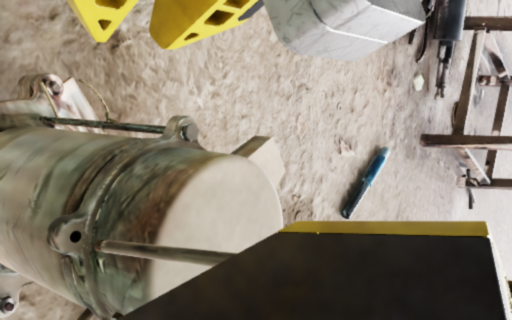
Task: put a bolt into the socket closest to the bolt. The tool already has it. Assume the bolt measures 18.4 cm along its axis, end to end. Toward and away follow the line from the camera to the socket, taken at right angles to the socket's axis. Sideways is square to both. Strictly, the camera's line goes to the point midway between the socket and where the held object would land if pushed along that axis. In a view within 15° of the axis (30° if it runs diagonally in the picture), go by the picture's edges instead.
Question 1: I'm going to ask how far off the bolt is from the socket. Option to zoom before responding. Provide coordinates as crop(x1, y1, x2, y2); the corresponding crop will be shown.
crop(40, 170, 170, 300)
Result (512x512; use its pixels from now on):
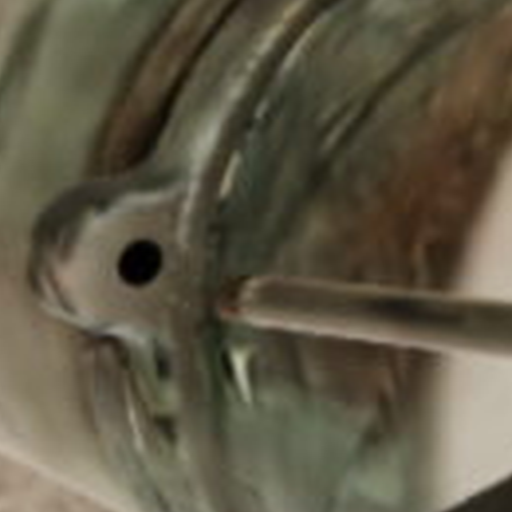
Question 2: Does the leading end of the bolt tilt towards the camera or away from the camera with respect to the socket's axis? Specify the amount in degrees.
10.7 degrees away
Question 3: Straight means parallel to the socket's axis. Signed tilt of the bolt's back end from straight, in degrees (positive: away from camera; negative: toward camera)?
-10.7°
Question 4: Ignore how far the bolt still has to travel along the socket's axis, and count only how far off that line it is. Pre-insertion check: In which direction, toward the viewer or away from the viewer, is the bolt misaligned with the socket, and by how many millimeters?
Toward the viewer, 1.8 mm
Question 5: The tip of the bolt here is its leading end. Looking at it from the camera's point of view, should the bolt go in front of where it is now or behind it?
behind
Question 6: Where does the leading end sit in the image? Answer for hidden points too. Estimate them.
(230, 296)
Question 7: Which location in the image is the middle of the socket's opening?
(140, 262)
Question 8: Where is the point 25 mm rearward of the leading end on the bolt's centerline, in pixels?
(338, 309)
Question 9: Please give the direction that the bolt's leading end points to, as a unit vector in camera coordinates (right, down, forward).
[-0.68, 0.07, 0.73]
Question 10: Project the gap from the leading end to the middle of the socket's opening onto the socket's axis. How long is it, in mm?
21.9 mm
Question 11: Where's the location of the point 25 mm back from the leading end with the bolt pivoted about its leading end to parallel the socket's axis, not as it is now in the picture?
(365, 344)
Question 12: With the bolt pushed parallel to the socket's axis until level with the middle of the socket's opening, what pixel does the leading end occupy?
(128, 258)
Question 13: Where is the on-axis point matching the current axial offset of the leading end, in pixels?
(243, 299)
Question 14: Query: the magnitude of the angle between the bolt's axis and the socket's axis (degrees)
12.0
